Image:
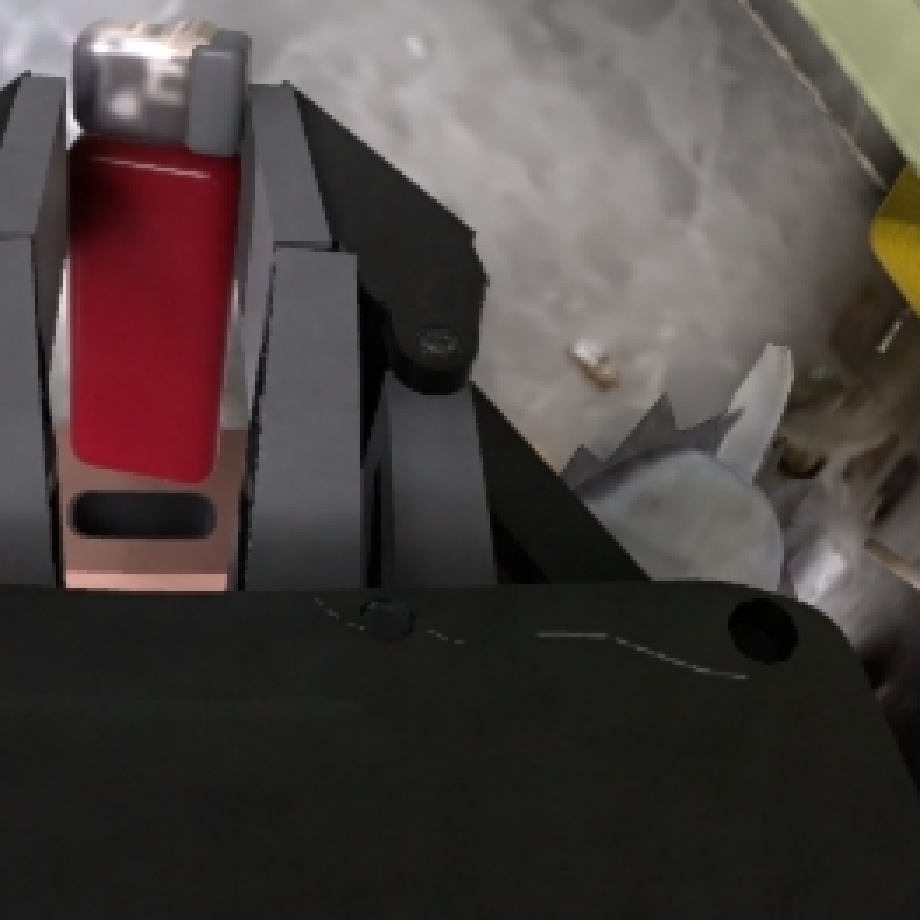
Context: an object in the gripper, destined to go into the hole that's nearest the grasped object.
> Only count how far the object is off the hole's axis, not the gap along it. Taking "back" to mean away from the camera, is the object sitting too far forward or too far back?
too far forward
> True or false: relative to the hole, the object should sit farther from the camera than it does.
True
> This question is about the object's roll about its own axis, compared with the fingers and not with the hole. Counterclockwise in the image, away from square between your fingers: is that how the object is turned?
No
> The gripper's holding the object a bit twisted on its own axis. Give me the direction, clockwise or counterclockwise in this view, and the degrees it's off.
Clockwise, 13.1°
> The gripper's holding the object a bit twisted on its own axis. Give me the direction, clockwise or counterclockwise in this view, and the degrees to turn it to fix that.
Counterclockwise, 13.1°
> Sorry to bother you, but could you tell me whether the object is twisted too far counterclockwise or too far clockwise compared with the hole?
Clockwise
